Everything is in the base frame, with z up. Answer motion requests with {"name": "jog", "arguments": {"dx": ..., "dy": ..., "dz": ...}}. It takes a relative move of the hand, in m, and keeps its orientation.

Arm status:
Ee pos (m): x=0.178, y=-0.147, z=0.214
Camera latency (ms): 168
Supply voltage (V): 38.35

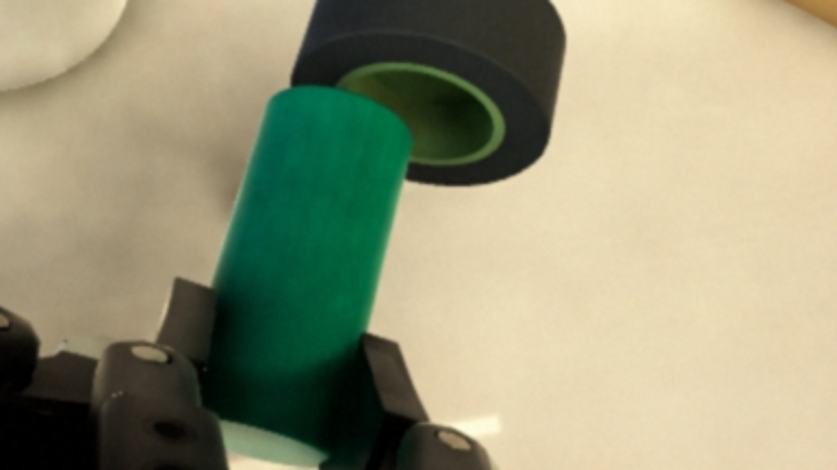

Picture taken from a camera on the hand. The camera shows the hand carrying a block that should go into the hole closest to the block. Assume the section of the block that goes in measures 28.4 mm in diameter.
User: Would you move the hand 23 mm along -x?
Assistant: {"name": "jog", "arguments": {"dx": -0.023, "dy": 0.000, "dz": 0.000}}
